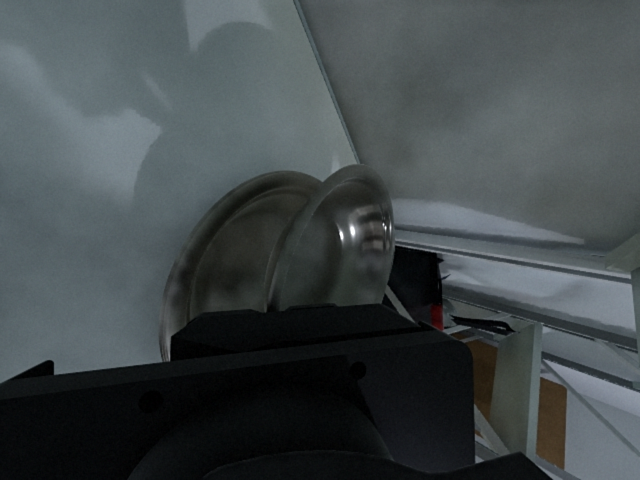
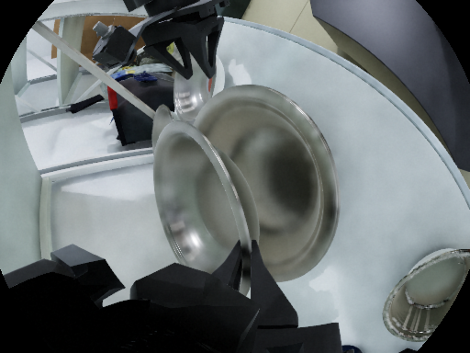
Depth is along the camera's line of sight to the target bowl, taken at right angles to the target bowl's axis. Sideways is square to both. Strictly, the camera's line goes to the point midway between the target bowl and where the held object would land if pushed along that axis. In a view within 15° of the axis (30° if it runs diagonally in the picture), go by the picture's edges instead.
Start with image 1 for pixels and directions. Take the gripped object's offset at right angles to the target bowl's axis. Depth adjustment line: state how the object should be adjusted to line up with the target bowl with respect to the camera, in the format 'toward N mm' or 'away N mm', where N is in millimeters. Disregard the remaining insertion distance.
toward 5 mm
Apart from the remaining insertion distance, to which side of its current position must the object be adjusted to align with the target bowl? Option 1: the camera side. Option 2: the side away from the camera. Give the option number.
1
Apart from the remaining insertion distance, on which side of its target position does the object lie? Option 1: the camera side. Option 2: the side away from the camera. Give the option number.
2
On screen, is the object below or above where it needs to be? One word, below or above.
above
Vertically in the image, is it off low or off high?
High
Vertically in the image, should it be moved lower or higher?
Lower
